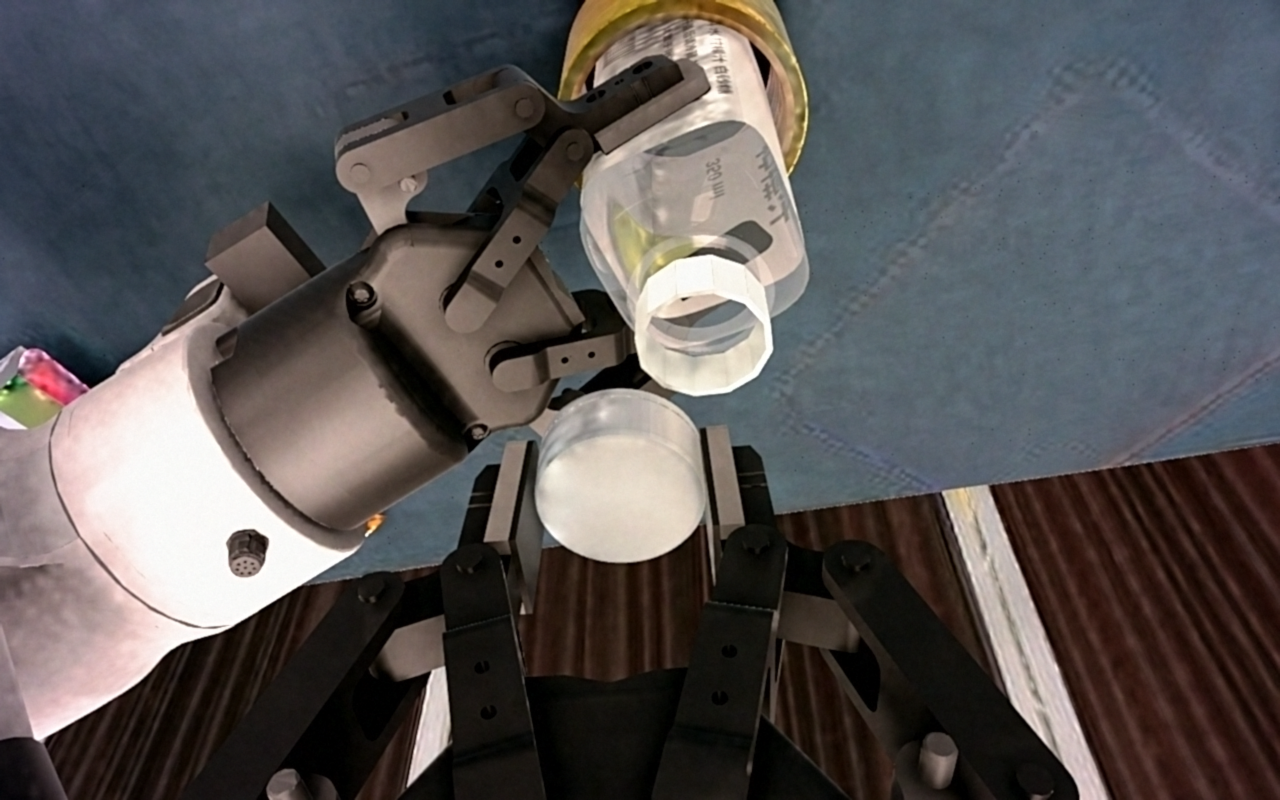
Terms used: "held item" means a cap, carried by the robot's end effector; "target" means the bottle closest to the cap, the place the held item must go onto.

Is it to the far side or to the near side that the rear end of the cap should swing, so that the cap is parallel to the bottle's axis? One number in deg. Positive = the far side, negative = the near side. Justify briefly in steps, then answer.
Leading end at (621, 455)
10 mm back along its center line: (620, 481)
If it were straight, that would be at (620, 486)
The difference has a component of 4.4 px to the near side
At about 2.75 px/mm, that's 4.4 / 2.75 = 1.6 mm
Its rear end leans asin(1.6 / 10) = 9° that way, so its leading end points to the far side
=> 9
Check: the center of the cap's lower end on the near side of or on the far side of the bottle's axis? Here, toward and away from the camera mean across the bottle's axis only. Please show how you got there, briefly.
Leading end at (621, 455), bottle at (703, 345)
Gap along the axis ≈ 20.3 mm
Pushed straight on, it lands at (623, 400)
Its miss has a component of 53.1 px to the far side
Scale that way ≈ 2.89 px/mm
Offset = 53.1 / 2.89 = 18.4 mm
=> far side
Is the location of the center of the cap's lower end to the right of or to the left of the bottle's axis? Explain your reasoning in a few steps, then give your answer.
Leading end at (621, 455), bottle at (703, 345)
Gap along the axis ≈ 20.3 mm
Pushed straight on, it lands at (623, 400)
Its miss has a component of 82.2 px left
Scale that way ≈ 3.83 px/mm
Offset = 82.2 / 3.83 = 21.5 mm
=> left
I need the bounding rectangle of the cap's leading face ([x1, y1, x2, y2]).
[540, 388, 702, 516]
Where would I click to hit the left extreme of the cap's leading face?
(540, 458)
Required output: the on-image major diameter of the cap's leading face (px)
162 px
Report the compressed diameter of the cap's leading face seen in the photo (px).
128 px
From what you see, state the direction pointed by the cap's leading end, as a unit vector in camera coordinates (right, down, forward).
[0.00, -0.55, 0.83]
